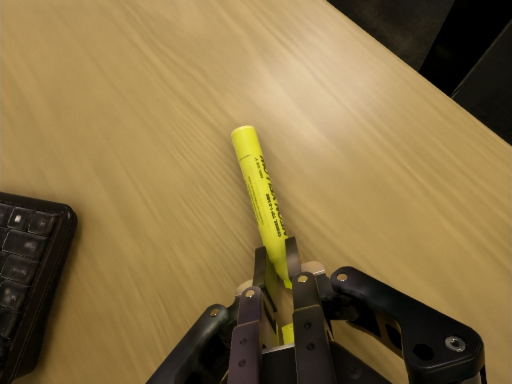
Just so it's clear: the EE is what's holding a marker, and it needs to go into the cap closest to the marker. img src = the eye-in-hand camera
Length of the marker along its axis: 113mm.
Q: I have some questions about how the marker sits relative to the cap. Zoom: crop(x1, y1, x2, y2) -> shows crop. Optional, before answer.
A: crop(220, 220, 350, 350)
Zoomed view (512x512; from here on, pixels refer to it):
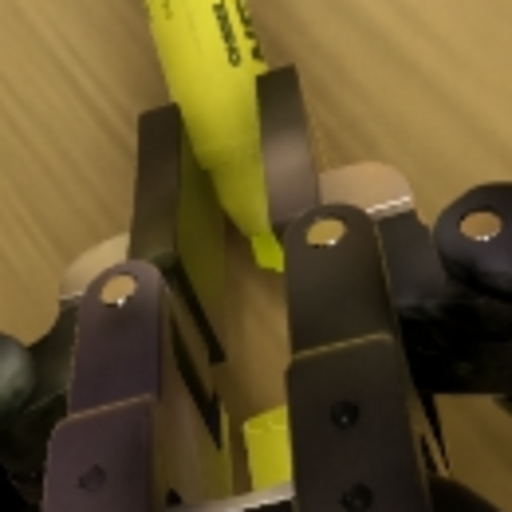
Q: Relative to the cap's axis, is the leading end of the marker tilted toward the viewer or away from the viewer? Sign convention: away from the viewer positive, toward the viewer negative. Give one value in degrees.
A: 3.6
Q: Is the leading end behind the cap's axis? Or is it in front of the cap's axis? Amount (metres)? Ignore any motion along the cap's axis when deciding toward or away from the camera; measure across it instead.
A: Unclear from this view: probably between 0.010 m in front and 0.003 m behind. I'd look again from closer, or from another side.
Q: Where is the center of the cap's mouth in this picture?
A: [287, 415]
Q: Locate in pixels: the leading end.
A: [283, 274]
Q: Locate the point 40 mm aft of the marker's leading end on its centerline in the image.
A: [210, 35]
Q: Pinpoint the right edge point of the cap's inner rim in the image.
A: [327, 404]
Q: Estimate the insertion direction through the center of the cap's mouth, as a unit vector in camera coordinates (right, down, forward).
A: [0.26, 0.93, -0.26]
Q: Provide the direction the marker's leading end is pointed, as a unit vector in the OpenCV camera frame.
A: [0.28, 0.94, -0.20]
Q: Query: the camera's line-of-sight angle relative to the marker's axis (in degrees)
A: 81.1 degrees
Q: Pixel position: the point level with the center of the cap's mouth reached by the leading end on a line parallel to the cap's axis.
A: [321, 408]
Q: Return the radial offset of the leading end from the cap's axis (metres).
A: 0.006 m
